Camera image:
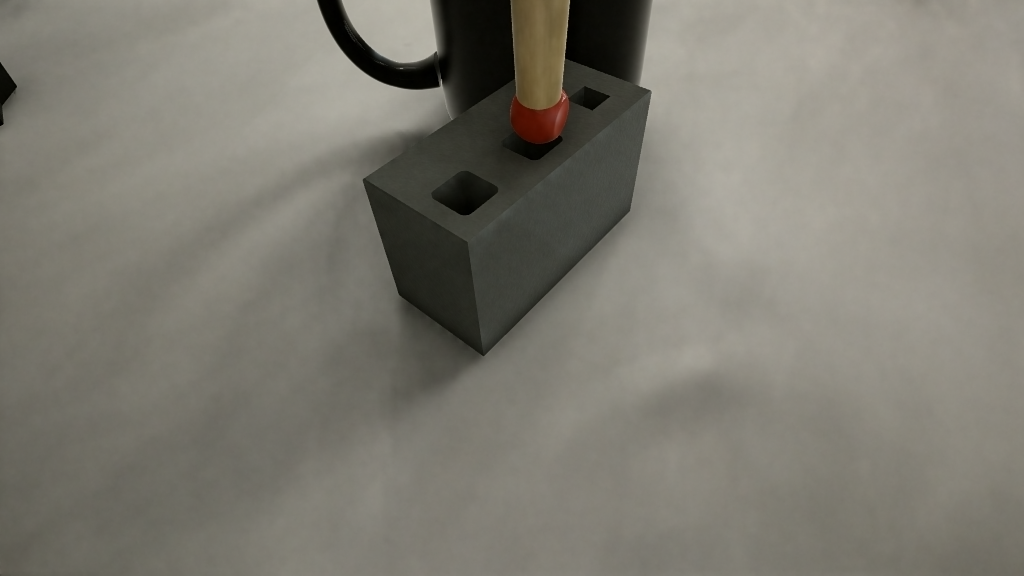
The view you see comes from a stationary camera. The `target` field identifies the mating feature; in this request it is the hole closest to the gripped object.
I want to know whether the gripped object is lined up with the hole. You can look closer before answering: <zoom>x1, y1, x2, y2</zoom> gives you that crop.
<zoom>440, 0, 700, 260</zoom>
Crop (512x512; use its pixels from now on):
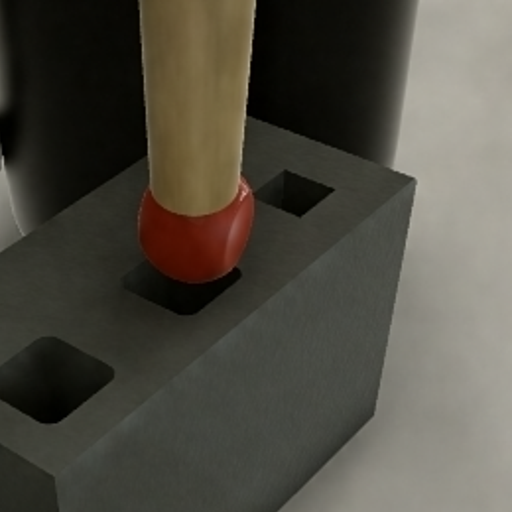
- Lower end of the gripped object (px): [195, 259]
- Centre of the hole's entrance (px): [180, 277]
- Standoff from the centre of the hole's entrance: 2.4 mm
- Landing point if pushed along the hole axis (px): [195, 274]
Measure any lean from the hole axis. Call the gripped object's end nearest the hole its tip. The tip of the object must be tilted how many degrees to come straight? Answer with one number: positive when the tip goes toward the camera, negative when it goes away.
+9°
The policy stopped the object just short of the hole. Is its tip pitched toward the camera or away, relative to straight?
Its tip is pitched away from the camera.
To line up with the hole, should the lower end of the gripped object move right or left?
Left
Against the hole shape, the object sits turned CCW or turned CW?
CCW
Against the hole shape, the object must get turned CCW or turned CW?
CW
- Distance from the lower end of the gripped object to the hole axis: 2.0 mm
